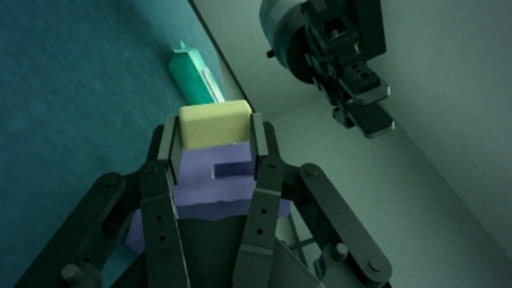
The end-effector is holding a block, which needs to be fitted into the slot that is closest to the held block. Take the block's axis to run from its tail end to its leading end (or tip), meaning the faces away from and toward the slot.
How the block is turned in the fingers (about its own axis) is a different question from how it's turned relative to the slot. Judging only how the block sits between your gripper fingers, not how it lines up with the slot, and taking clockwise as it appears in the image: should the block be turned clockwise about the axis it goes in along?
Yes
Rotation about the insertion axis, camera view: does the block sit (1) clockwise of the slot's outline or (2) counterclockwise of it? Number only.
2
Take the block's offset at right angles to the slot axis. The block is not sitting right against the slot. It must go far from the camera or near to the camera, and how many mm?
Far from the camera, by 10.5 mm.
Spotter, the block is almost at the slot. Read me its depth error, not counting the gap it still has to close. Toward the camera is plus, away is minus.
+10.5 mm
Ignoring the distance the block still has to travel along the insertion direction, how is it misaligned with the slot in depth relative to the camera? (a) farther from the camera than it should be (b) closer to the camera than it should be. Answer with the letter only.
b
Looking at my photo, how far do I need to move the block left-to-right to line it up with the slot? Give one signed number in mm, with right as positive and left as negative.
+16.3 mm
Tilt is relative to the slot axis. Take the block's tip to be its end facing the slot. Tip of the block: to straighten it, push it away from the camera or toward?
Away
